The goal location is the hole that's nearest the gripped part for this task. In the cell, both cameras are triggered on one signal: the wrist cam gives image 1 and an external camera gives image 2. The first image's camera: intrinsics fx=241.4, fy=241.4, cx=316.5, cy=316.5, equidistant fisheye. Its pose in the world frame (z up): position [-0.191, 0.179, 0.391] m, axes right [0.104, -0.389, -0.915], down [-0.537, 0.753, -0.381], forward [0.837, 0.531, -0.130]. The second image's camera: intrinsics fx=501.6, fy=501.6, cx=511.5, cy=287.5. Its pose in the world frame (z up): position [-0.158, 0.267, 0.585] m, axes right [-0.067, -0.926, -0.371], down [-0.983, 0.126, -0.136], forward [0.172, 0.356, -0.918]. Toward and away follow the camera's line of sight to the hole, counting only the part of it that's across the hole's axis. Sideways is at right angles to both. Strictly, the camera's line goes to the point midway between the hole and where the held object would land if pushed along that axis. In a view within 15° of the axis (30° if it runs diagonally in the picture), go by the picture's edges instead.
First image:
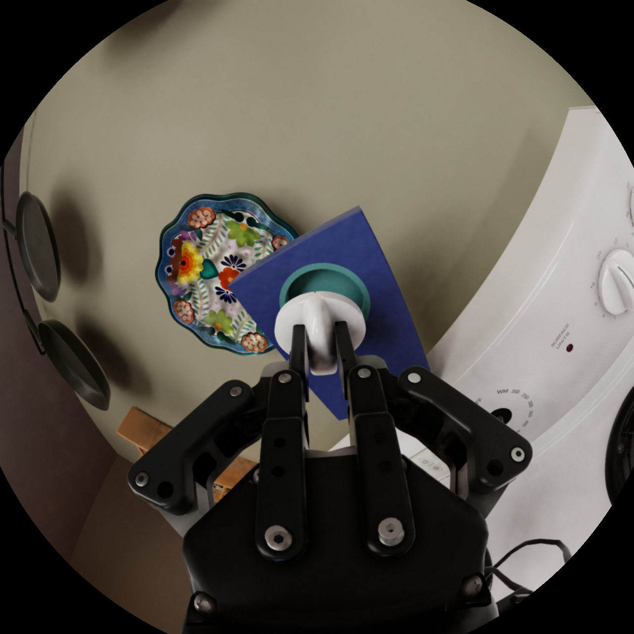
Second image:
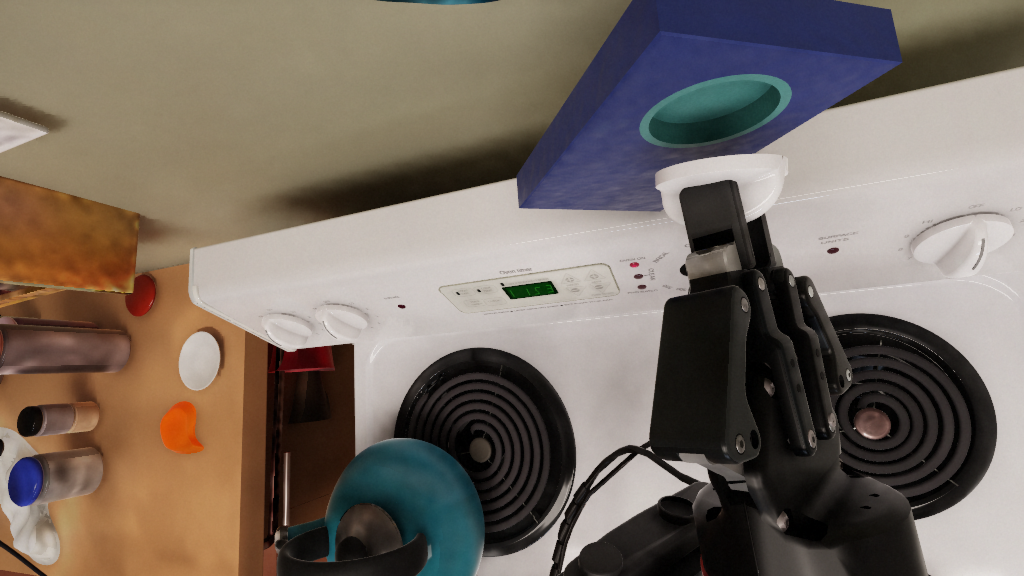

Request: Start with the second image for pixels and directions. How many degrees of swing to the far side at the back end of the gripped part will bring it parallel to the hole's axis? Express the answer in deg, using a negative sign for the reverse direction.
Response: -10
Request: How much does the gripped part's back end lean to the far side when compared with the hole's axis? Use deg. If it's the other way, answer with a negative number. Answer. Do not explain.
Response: 10
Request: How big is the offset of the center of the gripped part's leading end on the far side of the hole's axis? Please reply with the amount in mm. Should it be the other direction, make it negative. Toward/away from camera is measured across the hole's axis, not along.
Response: -0.4
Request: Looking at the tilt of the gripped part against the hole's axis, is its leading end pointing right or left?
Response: Right
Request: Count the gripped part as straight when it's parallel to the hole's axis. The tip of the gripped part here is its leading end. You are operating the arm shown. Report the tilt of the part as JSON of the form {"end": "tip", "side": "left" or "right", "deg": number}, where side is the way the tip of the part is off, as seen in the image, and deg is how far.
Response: {"end": "tip", "side": "right", "deg": 6}
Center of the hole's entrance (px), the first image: (324, 306)
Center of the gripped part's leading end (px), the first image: (320, 327)
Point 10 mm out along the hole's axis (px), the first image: (322, 314)
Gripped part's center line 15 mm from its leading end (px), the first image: (321, 347)
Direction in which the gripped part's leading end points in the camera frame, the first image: [-0.03, -0.66, 0.75]
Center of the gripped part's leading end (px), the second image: (718, 168)
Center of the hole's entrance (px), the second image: (711, 116)
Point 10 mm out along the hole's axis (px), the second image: (715, 138)
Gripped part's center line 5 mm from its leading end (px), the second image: (718, 180)
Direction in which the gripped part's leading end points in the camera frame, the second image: [-0.05, -1.00, -0.03]
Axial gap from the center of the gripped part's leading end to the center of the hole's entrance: 23.6 mm
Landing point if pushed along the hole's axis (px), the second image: (710, 115)
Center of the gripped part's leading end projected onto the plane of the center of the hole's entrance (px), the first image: (323, 306)
